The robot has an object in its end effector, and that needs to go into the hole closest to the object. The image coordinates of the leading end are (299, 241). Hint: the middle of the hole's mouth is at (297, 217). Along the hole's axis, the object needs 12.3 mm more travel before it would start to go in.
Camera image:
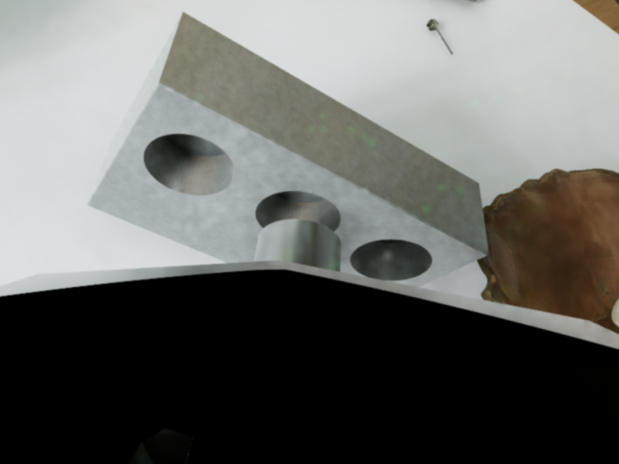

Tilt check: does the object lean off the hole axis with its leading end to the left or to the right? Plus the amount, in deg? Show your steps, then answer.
Leading end at (299, 241)
10 mm back along its center line: (296, 268)
If it were straight, that would be at (297, 267)
The difference has a component of 0.3 px to the left
At about 3.21 px/mm, that's 0.3 / 3.21 = 0.1 mm
Its rear end leans asin(0.1 / 10) = 1° that way, so its leading end points to the right
Answer: right, 1 degree
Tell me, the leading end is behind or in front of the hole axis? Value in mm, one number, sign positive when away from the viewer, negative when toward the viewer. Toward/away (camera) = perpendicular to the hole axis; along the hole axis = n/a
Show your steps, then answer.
Leading end at (299, 241), hole at (297, 217)
Gap along the axis ≈ 12.3 mm
Pushed straight in, it lands at (302, 210)
Its miss has a component of 7.6 px toward the viewer
Scale that way ≈ 1.73 px/mm
Offset = 7.6 / 1.73 = 4.4 mm
Answer: -4.4
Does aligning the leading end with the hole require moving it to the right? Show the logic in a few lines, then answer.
Leading end at (299, 241), hole at (297, 217)
Gap along the axis ≈ 12.3 mm
Pushed straight in, it lands at (302, 210)
Its miss has a component of 4.2 px to the right
Scale that way ≈ 2.96 px/mm
Offset = 4.2 / 2.96 = 1.4 mm
Answer: no
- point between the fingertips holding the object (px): (289, 329)
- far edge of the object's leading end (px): (297, 261)
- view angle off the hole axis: 54 degrees
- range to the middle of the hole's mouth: 18.3 cm
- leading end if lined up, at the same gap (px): (294, 247)
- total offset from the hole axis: 4.6 mm
